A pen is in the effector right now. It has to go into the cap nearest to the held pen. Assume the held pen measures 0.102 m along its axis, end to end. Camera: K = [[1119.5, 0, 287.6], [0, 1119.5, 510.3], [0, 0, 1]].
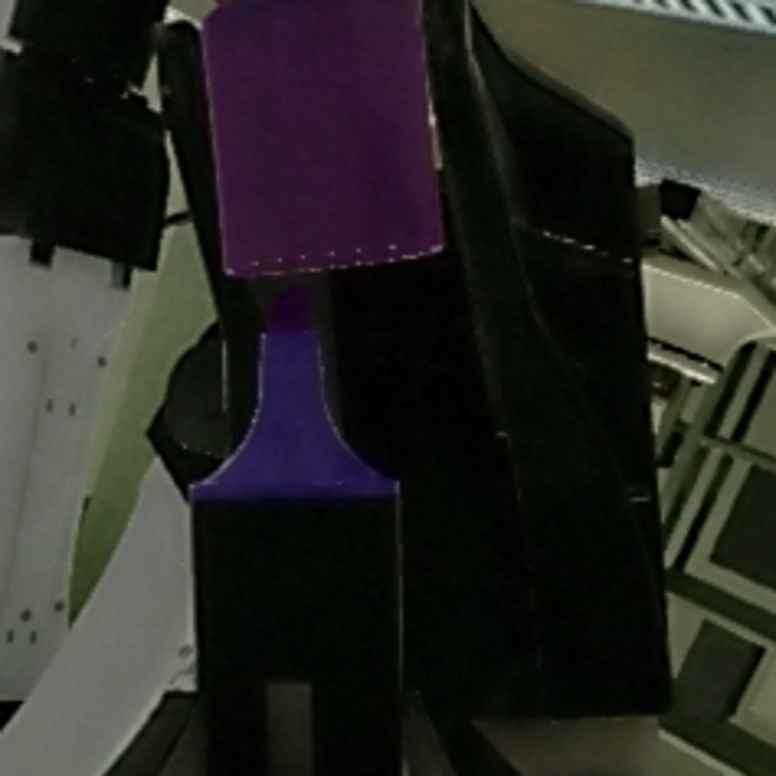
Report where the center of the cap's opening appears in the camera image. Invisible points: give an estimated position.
(333,260)
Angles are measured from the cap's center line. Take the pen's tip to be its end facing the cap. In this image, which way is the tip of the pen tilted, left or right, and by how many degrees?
Right, 4.5 degrees
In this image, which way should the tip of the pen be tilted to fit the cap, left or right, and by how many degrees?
Left, 4.5 degrees
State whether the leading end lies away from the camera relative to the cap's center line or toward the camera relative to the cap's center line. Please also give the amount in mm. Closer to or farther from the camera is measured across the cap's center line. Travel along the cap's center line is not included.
Can't tell exactly from this view: probably between 3 mm away and 18 mm away. I'd look again from closer, or from another side.
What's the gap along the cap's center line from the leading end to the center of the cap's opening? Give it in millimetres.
1 mm
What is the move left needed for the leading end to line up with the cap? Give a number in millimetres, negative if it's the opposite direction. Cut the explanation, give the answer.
-6
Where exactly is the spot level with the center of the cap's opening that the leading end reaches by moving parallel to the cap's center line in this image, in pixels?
(288,272)
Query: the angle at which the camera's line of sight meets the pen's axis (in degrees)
80.6°
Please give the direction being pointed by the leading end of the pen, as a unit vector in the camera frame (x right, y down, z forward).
[-0.02, -1.00, -0.04]
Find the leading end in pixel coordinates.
(289,283)
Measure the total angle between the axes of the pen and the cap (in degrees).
6.0°
